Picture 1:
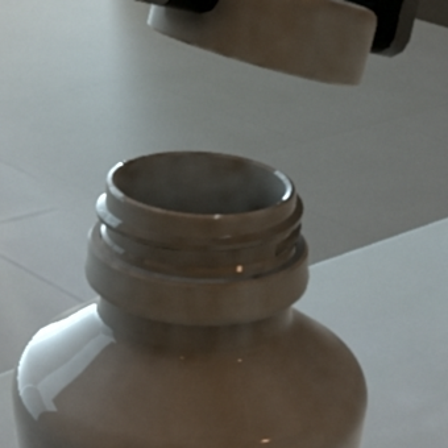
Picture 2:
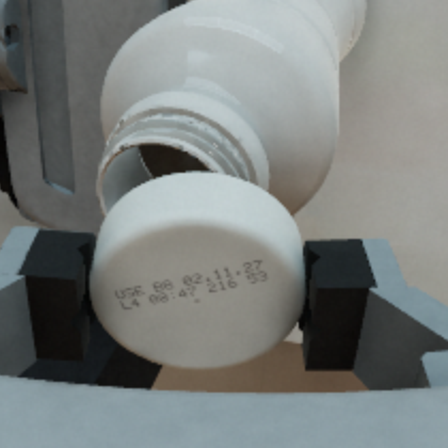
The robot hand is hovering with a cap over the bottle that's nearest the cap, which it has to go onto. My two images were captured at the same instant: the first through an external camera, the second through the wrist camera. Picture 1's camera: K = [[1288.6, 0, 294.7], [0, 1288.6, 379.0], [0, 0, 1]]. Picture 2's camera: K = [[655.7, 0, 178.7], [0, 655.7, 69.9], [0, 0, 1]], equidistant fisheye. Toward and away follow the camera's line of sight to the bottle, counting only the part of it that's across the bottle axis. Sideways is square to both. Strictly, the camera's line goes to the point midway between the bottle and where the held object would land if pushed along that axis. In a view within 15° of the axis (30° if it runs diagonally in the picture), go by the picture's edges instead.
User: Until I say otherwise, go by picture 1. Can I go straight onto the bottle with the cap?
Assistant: No. Tilt the cap's tail end 11.6° left and 10.0° closer to the camera, pivoting on its leading end. Shift the cap 7.9 mm left and 12.5 mm closer to the camera. Then guide it straight on.
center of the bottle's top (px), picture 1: (201,181)
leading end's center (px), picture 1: (254,55)
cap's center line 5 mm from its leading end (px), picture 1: (261,27)
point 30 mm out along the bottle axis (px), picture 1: (210,6)
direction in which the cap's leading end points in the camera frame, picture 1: [-0.27, 0.91, 0.30]
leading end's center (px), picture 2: (199,257)
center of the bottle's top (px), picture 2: (163,205)
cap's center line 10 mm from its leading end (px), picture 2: (197,292)
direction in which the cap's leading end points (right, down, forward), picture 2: [0.06, -0.39, 0.92]
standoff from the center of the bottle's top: 19.2 mm
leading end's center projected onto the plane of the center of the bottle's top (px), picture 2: (226,204)
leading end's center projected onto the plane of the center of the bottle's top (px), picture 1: (247,160)
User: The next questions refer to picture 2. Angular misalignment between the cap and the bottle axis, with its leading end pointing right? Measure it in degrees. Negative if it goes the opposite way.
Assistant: -14.3
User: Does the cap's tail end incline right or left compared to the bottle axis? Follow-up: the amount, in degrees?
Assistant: 14.3° right
